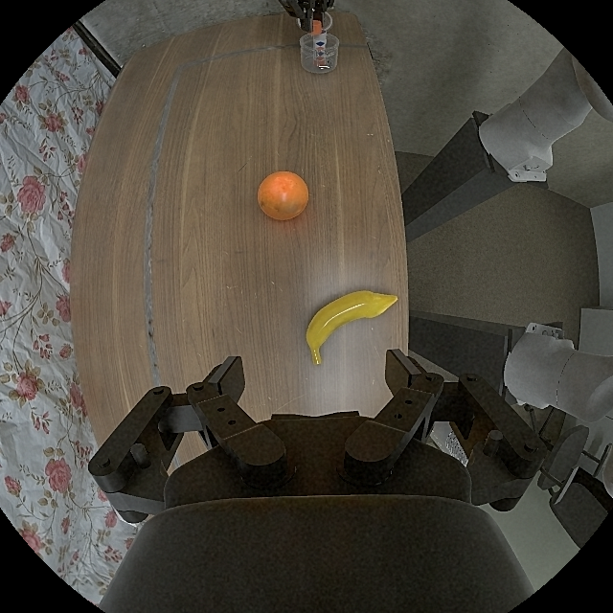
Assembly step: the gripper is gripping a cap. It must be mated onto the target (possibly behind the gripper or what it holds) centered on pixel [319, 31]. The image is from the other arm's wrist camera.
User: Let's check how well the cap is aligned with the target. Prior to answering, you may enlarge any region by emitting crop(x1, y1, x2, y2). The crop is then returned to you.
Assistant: crop(260, 0, 360, 100)
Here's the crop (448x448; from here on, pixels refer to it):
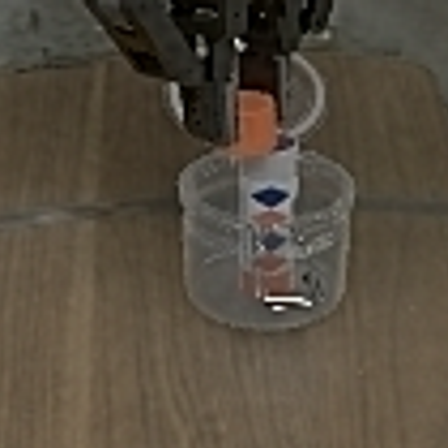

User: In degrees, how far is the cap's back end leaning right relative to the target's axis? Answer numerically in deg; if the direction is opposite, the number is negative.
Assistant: -3

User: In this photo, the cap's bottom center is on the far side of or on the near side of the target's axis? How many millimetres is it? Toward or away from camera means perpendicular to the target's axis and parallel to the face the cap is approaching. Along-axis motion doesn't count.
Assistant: Hard to tell from this view: somewhere between 18.0 mm to the near side and 1.0 mm to the far side. A closer look or another angle would help.

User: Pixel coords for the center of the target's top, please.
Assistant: (268, 141)

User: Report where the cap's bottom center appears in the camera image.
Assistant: (244, 143)

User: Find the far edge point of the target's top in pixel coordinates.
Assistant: (268, 129)

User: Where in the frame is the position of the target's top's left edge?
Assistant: (239, 140)

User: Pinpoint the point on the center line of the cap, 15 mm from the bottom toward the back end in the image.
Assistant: (243, 118)

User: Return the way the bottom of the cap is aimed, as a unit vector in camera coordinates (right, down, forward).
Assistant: [0.07, -0.02, 1.00]

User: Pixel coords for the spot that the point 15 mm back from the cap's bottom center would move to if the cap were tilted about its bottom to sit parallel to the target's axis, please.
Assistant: (244, 118)

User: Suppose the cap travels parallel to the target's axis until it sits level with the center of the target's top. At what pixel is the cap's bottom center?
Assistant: (244, 152)
